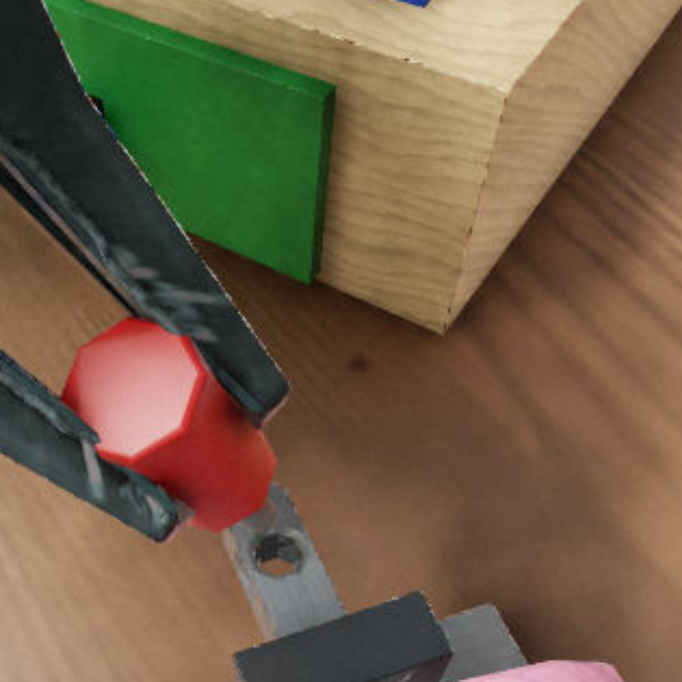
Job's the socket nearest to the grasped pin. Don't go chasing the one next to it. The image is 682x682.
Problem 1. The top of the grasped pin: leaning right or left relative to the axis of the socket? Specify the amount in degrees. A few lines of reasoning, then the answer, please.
Leading end at (267, 524)
50 mm back along its center line: (152, 410)
If it were straight, that would be at (274, 300)
The difference has a component of 115.1 px left
At about 9.51 px/mm, that's 115.1 / 9.51 = 12.1 mm
Its top leans asin(12.1 / 50) = 14° that way, so its leading end points right
Answer: left, 14°

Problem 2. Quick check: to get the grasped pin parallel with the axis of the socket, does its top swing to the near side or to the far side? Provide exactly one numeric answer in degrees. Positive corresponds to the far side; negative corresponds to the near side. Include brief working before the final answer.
Leading end at (267, 524)
50 mm back along its center line: (152, 410)
If it were straight, that would be at (274, 300)
The difference has a component of 93.3 px to the near side
At about 7.54 px/mm, that's 93.3 / 7.54 = 12.4 mm
Its top leans asin(12.4 / 50) = 14° that way, so its leading end points to the far side
Answer: 14

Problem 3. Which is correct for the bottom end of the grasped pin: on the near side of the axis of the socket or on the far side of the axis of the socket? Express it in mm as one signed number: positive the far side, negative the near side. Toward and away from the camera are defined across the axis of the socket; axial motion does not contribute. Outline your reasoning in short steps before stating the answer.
Leading end at (267, 524), socket at (278, 551)
Gap along the axis ≈ 4.7 mm
Pushed straight in, it lands at (267, 538)
Its miss has a component of 12.3 px to the far side
Scale that way ≈ 5.75 px/mm
Offset = 12.3 / 5.75 = 2.1 mm
Answer: 2.1
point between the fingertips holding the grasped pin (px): (216, 469)
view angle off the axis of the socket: 27°
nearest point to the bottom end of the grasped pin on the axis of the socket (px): (278, 537)
